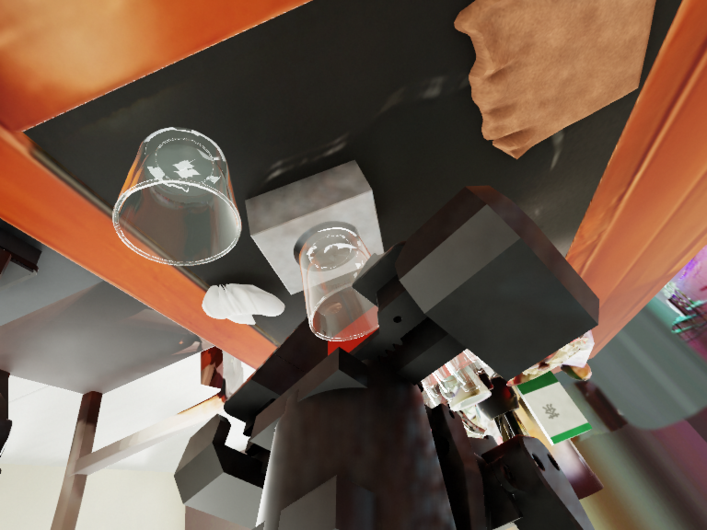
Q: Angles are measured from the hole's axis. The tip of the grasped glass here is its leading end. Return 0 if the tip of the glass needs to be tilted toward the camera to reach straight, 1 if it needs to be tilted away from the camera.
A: 0

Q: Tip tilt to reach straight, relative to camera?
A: 5° toward the camera.

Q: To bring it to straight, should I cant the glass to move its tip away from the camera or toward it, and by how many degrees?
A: Tip toward the camera, 5°
